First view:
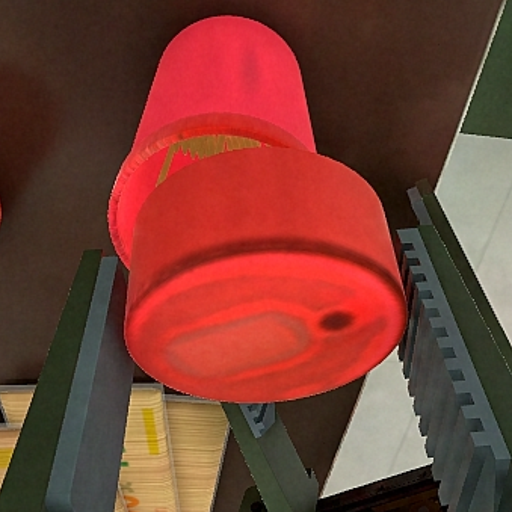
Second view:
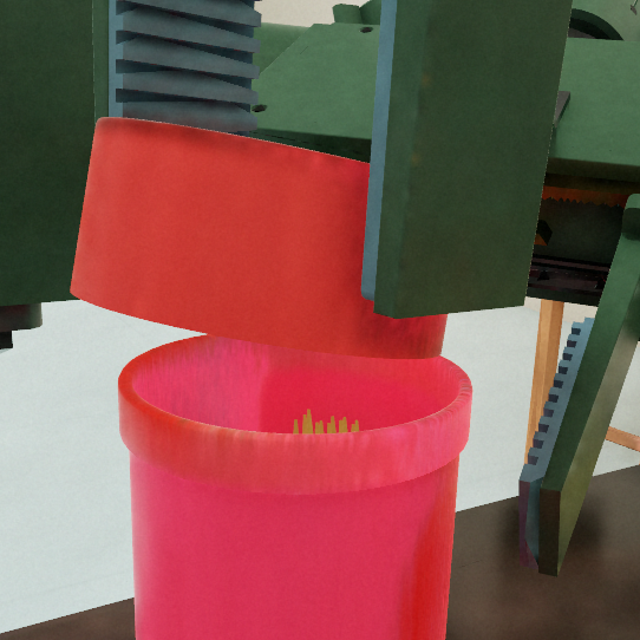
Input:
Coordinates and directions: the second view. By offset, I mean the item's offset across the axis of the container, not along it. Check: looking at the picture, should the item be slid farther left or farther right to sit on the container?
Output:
Farther right
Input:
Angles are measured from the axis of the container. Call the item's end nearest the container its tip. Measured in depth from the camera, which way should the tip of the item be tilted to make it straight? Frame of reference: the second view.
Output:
Away from the camera
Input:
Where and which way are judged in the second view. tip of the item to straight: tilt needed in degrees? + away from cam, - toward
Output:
+8.5°
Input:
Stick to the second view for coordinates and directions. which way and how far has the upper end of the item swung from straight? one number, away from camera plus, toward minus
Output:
+8.5°
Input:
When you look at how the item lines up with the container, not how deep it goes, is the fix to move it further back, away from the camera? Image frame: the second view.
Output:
No
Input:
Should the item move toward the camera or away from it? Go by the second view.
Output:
toward
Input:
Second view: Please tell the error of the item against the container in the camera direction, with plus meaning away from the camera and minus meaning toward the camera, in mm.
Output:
+6 mm
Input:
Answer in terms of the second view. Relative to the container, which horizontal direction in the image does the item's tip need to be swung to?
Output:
Right
